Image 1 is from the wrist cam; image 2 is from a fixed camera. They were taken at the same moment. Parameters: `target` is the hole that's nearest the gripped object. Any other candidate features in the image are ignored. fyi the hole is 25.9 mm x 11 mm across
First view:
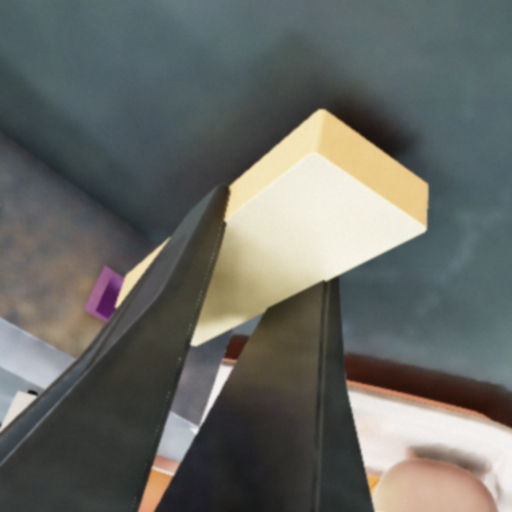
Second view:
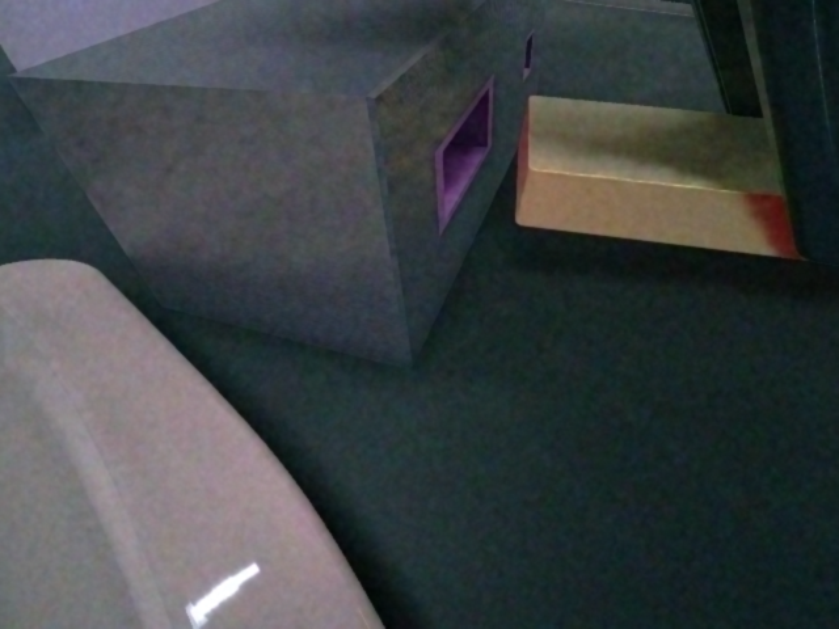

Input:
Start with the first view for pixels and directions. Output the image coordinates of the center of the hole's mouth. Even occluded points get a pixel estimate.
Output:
(141, 316)

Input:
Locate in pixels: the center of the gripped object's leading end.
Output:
(160, 311)

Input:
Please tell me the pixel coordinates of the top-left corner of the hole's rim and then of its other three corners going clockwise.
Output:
(111, 275), (182, 322), (169, 356), (95, 310)

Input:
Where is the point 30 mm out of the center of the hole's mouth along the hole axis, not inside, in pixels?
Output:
(211, 303)

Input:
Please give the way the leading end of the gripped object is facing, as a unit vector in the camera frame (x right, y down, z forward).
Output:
[-0.51, 0.34, 0.79]

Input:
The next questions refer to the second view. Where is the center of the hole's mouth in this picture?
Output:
(468, 149)

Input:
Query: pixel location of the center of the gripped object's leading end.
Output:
(522, 156)

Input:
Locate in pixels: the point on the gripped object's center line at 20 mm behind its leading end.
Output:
(650, 169)

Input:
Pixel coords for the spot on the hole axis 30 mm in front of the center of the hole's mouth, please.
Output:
(666, 166)

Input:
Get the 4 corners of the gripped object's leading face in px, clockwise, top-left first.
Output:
(528, 94), (528, 168), (515, 225), (518, 147)

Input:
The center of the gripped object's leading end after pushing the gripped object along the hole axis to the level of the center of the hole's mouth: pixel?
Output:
(468, 151)

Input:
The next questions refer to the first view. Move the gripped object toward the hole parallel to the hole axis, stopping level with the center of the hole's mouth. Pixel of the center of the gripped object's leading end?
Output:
(141, 315)

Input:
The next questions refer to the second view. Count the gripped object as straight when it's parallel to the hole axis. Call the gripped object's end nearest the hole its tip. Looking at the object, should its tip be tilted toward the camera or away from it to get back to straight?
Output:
away

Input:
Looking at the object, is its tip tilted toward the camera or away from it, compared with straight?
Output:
toward

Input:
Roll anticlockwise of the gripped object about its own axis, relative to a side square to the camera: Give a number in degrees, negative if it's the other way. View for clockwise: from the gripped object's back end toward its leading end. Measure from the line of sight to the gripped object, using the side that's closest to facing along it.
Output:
28

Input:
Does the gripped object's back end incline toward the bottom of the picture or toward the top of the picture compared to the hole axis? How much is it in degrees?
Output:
1 degree down

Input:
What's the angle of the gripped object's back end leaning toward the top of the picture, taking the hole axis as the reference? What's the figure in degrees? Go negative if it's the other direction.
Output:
-1

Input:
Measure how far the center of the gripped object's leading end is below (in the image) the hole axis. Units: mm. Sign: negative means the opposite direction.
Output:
0.3
